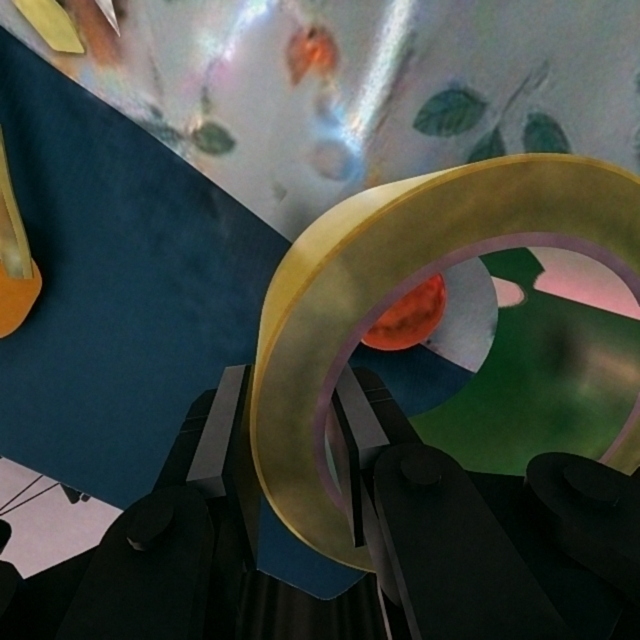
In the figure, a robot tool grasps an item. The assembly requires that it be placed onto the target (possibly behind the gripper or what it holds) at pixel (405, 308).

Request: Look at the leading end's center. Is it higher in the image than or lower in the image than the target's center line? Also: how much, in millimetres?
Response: Lower, 8.6 mm
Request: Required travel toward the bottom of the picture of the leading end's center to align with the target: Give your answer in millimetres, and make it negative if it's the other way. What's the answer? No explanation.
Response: -8.6
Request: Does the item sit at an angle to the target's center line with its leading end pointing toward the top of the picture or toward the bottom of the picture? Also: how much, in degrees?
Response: Up, 5°
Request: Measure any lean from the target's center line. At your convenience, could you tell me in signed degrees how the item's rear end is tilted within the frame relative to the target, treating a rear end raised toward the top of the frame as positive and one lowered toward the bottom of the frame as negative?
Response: -5°
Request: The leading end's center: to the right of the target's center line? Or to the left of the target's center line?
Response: Left
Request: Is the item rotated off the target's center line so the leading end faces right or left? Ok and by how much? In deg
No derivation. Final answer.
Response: Left, 7°
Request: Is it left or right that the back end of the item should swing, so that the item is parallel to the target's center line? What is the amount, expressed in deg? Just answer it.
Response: Left, 7°
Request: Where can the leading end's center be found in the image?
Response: (404,336)
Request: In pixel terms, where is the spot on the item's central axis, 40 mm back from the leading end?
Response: (471,400)
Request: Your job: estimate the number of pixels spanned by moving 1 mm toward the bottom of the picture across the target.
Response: 2.5
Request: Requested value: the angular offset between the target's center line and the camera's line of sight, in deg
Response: 21°
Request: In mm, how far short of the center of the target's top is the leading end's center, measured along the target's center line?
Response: 8.8 mm
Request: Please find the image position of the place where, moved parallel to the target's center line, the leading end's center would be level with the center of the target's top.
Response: (397,329)
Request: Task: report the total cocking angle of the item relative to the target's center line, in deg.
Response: 9°
